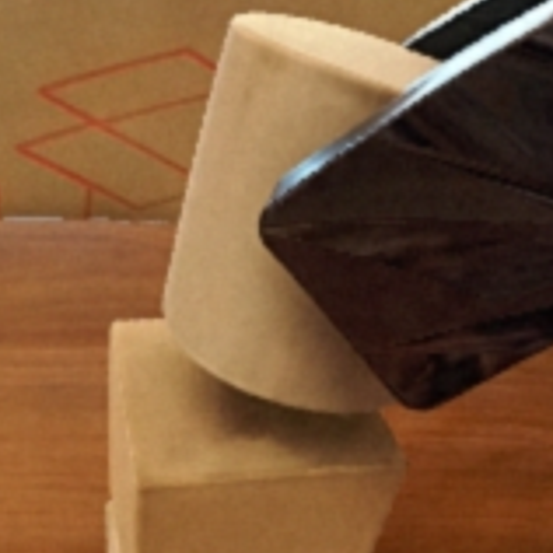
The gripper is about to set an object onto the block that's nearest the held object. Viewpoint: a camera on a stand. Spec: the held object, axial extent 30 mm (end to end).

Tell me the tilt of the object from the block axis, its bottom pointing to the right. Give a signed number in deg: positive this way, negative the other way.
-6

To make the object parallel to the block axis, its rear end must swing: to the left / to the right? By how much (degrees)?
Left, 6 deg

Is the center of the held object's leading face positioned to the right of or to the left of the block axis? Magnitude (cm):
Right, 0.38 cm

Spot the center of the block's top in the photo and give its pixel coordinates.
(249, 383)

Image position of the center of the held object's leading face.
(295, 328)

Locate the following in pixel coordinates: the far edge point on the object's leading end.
(305, 269)

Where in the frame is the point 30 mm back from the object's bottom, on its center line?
(395, 61)

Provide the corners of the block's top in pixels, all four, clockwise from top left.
(108, 318), (331, 314), (413, 464), (133, 487)

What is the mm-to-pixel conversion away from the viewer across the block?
5.4

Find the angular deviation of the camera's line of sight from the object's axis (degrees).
59 deg

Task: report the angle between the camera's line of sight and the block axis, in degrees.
53 deg

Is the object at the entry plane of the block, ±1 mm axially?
No

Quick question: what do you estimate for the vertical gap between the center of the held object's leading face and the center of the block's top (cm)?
0.79 cm

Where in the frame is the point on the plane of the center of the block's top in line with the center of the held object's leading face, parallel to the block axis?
(282, 385)

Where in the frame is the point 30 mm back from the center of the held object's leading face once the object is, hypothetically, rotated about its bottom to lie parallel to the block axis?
(362, 53)

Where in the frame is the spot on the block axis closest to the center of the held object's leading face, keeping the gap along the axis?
(259, 325)
